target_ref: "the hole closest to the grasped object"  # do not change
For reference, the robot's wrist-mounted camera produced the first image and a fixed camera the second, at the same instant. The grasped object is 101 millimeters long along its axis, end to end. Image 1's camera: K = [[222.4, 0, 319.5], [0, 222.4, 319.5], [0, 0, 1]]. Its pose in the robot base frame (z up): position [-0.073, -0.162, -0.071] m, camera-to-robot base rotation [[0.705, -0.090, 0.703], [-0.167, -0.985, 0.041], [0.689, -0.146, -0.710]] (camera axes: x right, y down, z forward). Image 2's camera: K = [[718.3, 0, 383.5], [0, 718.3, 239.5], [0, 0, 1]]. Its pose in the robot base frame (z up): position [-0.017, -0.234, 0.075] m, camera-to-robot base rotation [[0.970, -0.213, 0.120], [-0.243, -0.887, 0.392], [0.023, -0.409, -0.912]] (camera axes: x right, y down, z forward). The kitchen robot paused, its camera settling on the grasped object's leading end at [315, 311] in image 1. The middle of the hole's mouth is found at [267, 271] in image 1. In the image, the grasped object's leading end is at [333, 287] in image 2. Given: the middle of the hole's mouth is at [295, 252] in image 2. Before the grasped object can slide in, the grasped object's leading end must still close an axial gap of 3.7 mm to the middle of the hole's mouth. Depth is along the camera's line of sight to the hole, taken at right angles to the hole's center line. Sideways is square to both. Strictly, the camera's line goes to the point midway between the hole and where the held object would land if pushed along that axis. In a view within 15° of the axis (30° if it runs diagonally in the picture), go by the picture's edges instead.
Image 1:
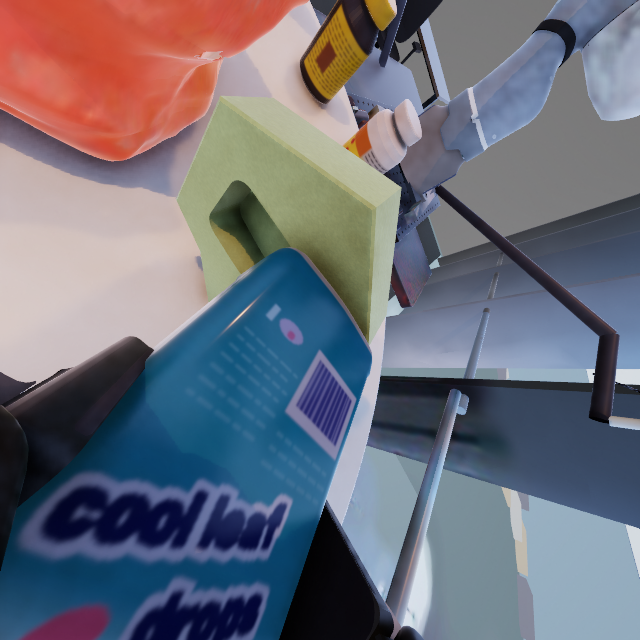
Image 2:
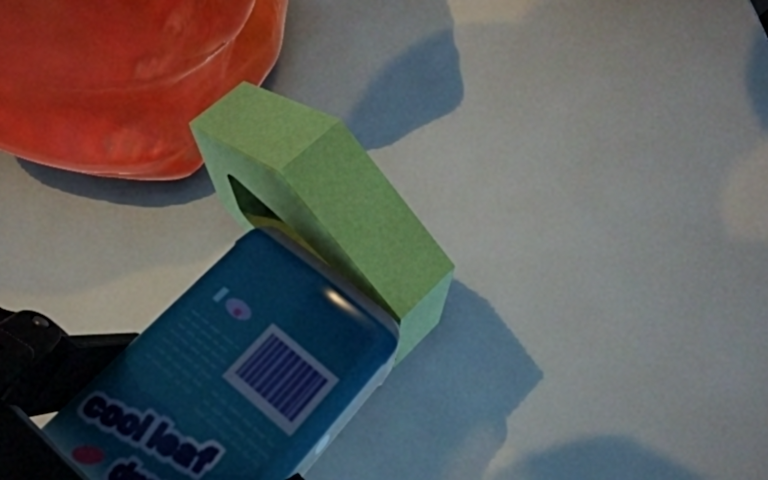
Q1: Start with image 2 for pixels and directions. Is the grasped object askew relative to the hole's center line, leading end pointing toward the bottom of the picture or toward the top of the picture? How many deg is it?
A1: 3.6° up
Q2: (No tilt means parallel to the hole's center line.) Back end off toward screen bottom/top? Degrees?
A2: Toward screen bottom, 3.6°
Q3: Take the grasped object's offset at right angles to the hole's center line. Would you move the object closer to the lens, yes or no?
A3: No
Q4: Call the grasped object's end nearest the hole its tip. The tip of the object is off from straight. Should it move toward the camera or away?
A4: toward
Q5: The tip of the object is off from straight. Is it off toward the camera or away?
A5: away
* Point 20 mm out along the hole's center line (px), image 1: [234, 294]
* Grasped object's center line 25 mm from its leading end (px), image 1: [285, 357]
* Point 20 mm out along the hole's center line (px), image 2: [252, 290]
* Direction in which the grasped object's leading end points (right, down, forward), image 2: [0.63, -0.67, 0.40]
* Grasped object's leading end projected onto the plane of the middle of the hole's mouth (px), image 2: [342, 280]
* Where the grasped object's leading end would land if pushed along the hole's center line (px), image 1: [320, 306]
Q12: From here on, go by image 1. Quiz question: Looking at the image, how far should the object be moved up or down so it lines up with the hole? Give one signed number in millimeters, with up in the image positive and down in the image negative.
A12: +27 mm
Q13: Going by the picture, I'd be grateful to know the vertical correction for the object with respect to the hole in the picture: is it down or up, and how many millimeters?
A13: Up, 27 mm
